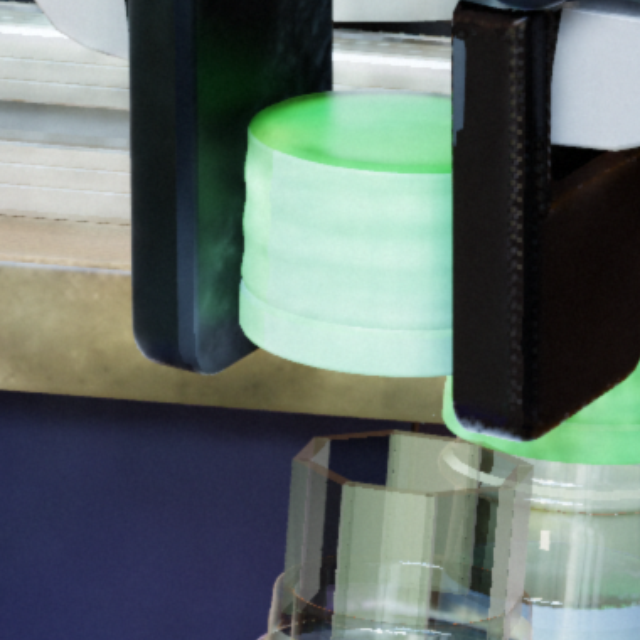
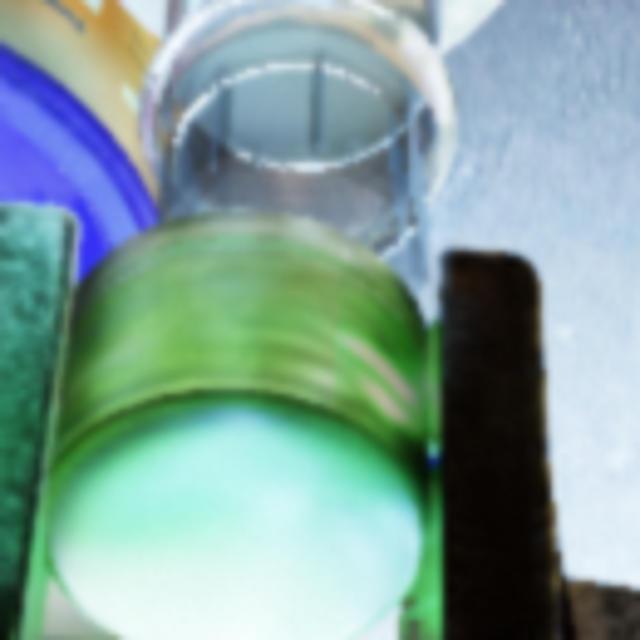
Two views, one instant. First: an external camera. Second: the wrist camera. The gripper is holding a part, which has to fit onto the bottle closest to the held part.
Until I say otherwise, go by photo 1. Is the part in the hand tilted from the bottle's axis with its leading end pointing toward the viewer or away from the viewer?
Away

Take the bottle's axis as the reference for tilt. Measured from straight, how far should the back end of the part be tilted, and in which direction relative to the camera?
4°, away from the camera

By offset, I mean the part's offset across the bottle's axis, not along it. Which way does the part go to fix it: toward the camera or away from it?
Toward the camera, 1.3 mm.

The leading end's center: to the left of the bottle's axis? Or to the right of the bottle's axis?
Left

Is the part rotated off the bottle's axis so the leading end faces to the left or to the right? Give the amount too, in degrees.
Right, 2 deg

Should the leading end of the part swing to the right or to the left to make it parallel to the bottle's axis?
Left
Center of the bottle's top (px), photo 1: x=413, y=462
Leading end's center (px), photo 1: x=392, y=330
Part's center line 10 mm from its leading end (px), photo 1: x=397, y=216
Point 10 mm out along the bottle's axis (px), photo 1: x=423, y=348
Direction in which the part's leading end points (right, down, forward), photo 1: [-0.06, 0.95, 0.32]
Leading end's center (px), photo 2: x=245, y=350
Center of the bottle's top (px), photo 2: x=292, y=259
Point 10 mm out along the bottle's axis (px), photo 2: x=288, y=343
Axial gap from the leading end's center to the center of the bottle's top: 11.0 mm
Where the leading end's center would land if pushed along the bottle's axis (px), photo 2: x=251, y=257
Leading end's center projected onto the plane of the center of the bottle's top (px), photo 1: x=382, y=456
